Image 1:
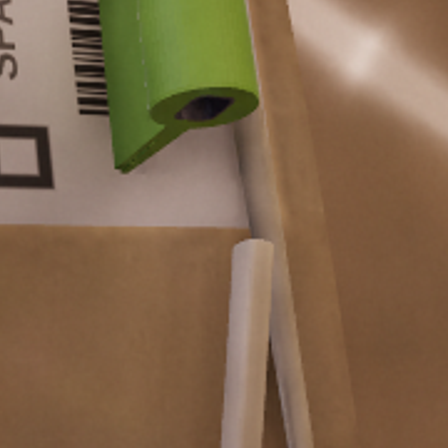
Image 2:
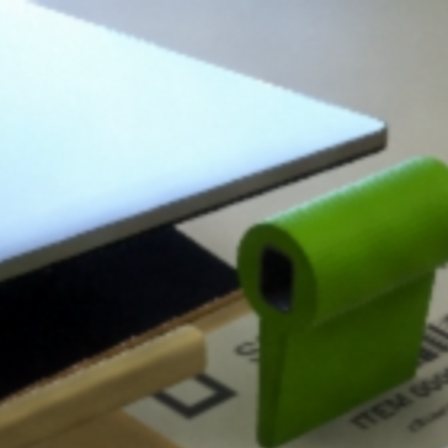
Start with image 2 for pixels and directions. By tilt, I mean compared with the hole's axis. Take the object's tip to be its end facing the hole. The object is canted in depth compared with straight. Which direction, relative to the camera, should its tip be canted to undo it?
Away from the camera
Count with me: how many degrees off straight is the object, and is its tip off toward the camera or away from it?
10 degrees, toward the camera.
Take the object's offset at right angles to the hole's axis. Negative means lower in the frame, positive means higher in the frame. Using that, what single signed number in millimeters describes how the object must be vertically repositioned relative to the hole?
+3.5 mm
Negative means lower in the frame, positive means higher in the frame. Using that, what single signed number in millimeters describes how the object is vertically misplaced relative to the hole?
-3.5 mm
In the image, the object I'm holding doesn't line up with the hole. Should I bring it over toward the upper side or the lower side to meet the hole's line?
upper
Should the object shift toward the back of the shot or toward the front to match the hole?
Toward the back
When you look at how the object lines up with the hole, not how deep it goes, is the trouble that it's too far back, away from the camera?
No
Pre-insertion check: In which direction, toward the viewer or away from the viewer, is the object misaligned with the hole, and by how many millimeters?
Toward the viewer, 3.2 mm
